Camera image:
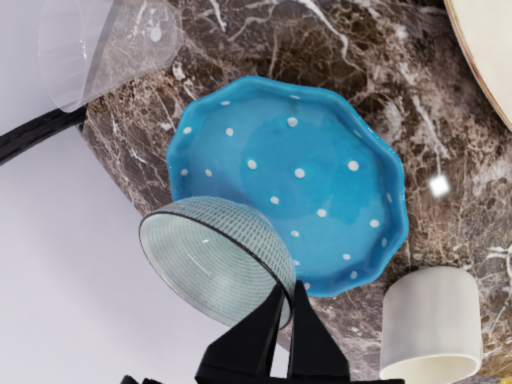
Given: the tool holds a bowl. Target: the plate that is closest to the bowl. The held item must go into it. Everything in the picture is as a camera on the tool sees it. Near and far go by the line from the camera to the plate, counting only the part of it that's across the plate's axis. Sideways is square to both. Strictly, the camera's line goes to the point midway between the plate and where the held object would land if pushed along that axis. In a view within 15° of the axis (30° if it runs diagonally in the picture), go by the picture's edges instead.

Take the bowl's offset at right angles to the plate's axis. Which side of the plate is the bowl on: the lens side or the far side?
the far side
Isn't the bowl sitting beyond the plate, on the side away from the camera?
Yes
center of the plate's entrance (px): (269, 216)
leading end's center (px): (247, 227)
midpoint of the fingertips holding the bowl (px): (292, 286)
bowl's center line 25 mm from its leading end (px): (232, 249)
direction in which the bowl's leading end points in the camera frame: [0.42, -0.52, 0.74]
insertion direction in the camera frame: [0.41, -0.51, 0.75]
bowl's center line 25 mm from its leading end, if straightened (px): (232, 249)
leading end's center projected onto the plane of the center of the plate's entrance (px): (252, 221)
